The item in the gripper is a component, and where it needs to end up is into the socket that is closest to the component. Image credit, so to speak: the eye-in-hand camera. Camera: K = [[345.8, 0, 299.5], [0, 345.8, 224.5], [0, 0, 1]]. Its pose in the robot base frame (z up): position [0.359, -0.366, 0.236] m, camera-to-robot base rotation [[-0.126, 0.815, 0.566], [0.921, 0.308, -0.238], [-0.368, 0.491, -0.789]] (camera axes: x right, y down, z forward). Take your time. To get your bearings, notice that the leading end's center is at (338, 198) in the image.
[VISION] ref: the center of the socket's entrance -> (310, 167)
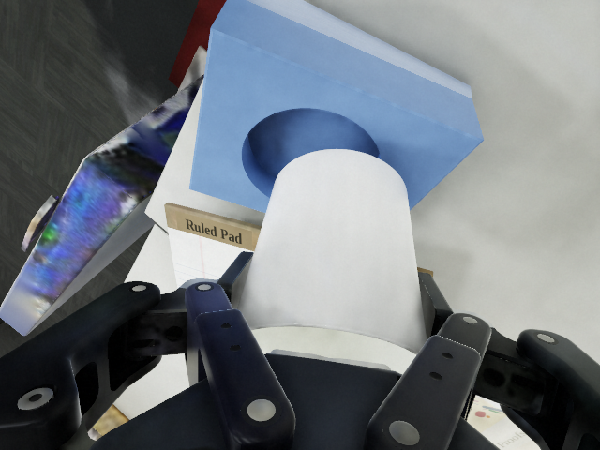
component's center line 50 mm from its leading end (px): (330, 289)
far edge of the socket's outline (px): (307, 210)
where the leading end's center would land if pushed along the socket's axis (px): (339, 183)
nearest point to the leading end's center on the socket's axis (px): (307, 183)

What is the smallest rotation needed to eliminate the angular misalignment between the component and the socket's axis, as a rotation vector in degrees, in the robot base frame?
[-1, 0, 0]

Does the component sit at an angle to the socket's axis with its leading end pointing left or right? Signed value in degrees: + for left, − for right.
-1

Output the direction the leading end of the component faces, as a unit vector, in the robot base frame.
[-0.34, -0.26, -0.90]

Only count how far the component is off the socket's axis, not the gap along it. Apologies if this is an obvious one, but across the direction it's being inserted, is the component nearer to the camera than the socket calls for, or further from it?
further

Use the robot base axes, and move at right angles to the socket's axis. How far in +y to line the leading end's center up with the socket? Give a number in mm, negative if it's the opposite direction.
-15

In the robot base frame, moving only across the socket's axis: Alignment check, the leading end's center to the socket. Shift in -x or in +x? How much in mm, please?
-x, 7 mm

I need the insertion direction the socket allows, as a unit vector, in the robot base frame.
[-0.34, -0.28, -0.90]
